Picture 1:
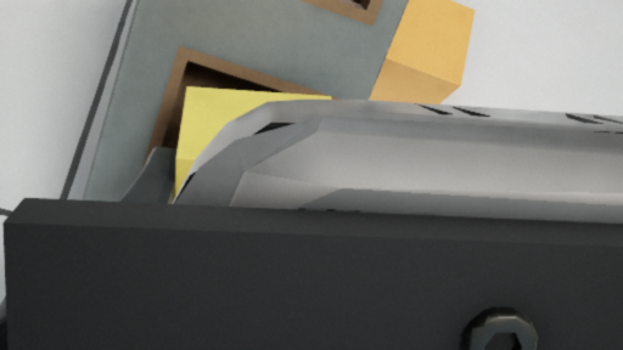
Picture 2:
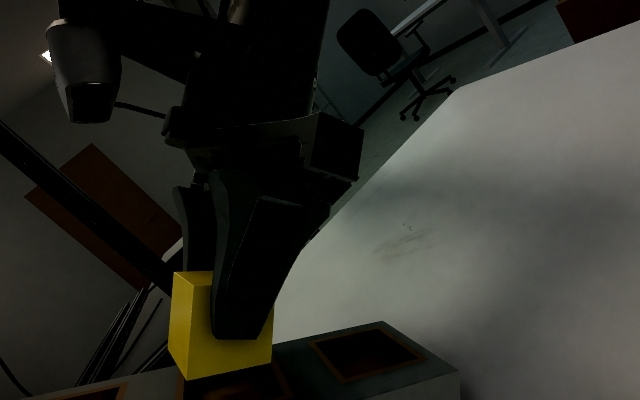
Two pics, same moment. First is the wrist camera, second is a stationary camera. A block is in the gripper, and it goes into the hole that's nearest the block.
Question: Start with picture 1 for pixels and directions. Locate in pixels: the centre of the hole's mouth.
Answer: (236, 151)

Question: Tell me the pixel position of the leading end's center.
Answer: (254, 154)

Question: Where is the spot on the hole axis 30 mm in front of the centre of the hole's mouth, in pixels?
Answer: (236, 190)

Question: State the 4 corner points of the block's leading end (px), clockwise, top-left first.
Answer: (186, 85), (331, 95), (314, 215), (182, 209)

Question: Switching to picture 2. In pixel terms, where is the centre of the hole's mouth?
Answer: (230, 382)

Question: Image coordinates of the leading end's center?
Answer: (217, 355)

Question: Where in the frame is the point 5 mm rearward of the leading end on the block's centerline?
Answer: (218, 345)

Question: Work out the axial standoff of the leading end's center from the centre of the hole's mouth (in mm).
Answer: 13 mm

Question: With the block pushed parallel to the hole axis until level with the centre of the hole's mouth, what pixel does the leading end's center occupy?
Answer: (219, 381)

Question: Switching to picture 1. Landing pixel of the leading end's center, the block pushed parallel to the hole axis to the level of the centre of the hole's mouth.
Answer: (253, 139)

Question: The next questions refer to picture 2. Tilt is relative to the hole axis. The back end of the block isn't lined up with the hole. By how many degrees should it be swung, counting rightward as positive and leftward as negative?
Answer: -8°

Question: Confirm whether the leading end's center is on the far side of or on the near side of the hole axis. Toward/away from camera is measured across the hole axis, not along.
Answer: far side

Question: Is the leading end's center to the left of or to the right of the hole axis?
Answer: left

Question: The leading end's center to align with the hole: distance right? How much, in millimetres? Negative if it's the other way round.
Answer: +5

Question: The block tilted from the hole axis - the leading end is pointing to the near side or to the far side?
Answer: near side

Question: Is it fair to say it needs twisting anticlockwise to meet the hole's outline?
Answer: No

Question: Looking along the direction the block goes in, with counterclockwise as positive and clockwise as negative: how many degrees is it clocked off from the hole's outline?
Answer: 14°

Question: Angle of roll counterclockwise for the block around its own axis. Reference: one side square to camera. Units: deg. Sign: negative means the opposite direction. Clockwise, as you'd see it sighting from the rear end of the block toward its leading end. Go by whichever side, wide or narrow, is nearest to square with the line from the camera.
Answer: +20
